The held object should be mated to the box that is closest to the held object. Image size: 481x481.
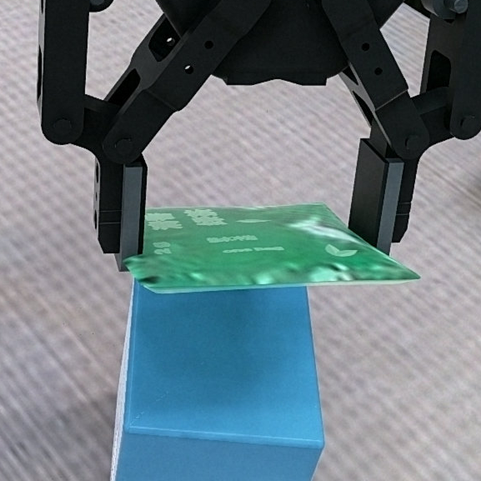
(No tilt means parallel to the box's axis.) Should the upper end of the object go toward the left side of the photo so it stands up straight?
No

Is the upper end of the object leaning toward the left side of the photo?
Yes

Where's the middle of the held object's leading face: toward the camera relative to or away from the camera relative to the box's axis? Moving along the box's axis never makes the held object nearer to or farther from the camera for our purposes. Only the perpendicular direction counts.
away

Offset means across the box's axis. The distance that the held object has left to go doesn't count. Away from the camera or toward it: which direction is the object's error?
Away from the camera.

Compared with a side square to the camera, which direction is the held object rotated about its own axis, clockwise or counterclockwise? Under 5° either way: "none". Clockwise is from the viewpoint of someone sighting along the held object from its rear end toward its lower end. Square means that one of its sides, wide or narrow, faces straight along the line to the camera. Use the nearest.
counterclockwise

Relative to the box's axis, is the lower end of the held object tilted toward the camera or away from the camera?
toward

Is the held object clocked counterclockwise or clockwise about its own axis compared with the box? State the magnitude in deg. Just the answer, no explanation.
counterclockwise, 8°

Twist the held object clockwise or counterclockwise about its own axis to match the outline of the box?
clockwise
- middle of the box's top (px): (223, 345)
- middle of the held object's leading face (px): (242, 248)
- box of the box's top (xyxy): [123, 259, 327, 445]
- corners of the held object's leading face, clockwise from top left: (105, 218), (318, 212), (413, 285), (137, 297)
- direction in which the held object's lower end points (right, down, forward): [-0.02, 0.98, 0.20]

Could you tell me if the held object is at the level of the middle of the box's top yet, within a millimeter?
no
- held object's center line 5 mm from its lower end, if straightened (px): (244, 237)
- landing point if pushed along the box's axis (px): (221, 337)
